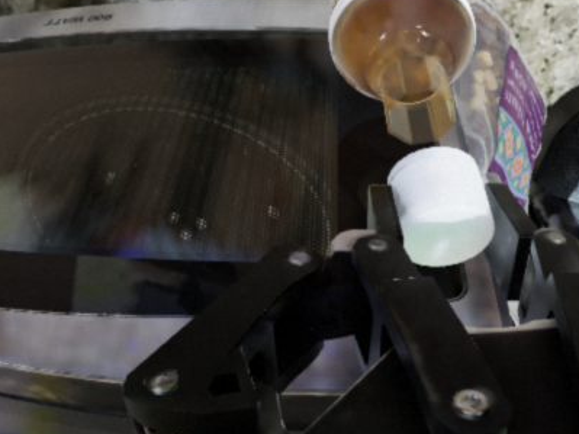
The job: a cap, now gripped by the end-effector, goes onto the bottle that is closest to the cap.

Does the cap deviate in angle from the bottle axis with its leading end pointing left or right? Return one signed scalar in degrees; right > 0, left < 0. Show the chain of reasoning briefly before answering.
Leading end at (433, 180)
20 mm back along its center line: (440, 229)
If it were straight, that would be at (441, 226)
The difference has a component of 1.7 px left
At about 3.32 px/mm, that's 1.7 / 3.32 = 0.5 mm
Its tail end leans asin(0.5 / 20) = 1° that way, so its leading end points right
So: +1
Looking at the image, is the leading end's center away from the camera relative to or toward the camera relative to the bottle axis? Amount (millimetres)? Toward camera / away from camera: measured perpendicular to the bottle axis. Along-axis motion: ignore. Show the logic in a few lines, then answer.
Leading end at (433, 180), bottle at (421, 117)
Gap along the axis ≈ 22.8 mm
Pushed straight on, it lands at (424, 135)
Its miss has a component of 18.4 px away from the camera
Scale that way ≈ 2.2 px/mm
Offset = 18.4 / 2.2 = 8.4 mm
So: away, 8.4 mm
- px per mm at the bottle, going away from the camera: 2.3
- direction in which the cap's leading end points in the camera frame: [-0.01, -0.73, 0.69]
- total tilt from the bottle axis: 4 degrees
